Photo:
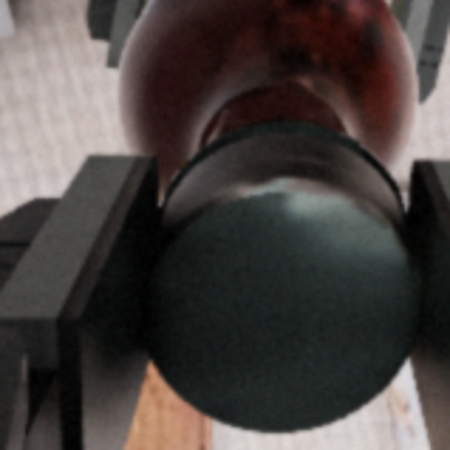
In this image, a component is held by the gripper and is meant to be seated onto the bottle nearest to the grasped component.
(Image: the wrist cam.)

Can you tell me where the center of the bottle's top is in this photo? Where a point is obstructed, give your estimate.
(277, 184)
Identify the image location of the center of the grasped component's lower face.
(283, 237)
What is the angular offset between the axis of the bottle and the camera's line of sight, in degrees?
18
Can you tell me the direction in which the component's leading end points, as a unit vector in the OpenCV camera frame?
[-0.10, -0.28, 0.96]
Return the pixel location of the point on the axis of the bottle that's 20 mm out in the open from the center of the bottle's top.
(280, 233)
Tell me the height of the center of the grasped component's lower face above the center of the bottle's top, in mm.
30.6
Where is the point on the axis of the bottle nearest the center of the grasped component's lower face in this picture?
(281, 265)
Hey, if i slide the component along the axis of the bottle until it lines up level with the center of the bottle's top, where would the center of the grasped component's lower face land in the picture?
(278, 161)
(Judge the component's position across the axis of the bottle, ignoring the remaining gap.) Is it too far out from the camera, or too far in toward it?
Too far in toward the camera, 3.5 mm.
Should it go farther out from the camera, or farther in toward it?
Farther out from the camera, 3.5 mm.
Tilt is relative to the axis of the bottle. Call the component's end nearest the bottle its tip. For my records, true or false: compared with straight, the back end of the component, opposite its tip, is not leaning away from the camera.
False
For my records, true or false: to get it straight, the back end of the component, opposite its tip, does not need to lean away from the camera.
True
